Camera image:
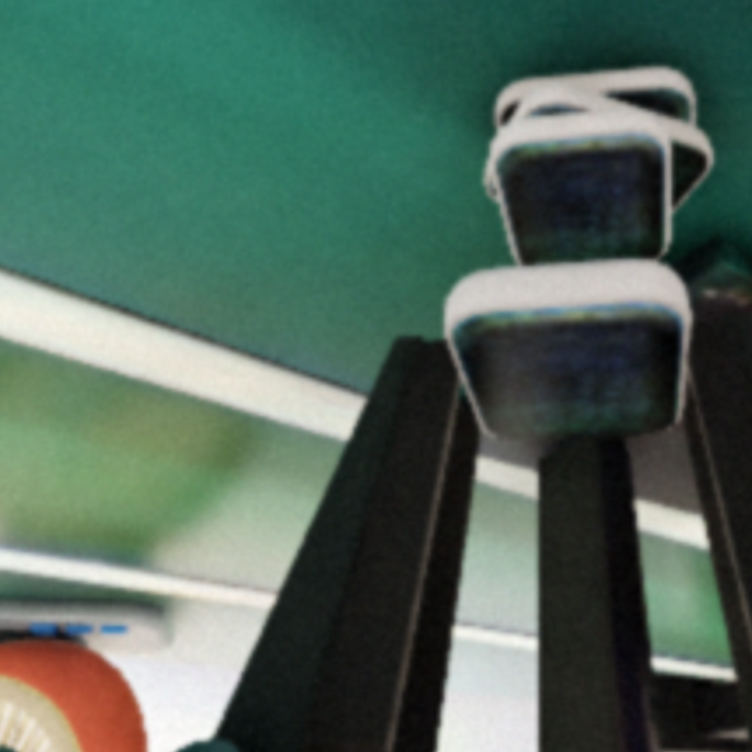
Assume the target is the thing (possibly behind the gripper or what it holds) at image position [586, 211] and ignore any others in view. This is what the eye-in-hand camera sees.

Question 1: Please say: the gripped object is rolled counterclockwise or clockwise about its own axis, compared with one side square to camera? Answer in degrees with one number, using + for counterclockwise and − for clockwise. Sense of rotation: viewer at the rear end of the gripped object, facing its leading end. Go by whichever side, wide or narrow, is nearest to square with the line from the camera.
3

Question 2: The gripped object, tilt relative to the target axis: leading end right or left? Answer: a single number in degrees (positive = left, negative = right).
0

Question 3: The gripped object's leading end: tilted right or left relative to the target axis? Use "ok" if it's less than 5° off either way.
ok

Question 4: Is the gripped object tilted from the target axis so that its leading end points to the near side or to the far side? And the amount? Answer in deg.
1° to the far side

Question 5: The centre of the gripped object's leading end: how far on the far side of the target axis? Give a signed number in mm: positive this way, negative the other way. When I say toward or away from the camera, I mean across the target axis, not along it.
-7.7

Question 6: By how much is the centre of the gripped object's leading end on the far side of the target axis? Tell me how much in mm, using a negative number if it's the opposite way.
-7.7

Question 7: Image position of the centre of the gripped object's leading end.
(571, 324)

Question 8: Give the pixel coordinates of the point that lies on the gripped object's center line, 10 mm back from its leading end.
(574, 380)

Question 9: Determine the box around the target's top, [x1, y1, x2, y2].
[492, 132, 671, 275]

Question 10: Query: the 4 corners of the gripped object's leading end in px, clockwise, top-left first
(465, 262), (660, 248), (657, 373), (502, 383)

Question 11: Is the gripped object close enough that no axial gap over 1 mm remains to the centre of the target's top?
No

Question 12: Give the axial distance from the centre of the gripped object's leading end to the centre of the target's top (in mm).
30.6

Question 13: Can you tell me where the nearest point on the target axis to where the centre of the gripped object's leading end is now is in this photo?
(597, 344)

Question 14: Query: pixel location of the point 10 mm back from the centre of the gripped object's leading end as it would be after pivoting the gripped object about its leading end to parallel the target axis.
(574, 380)

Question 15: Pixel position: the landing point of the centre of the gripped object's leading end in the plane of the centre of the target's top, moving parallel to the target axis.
(564, 190)
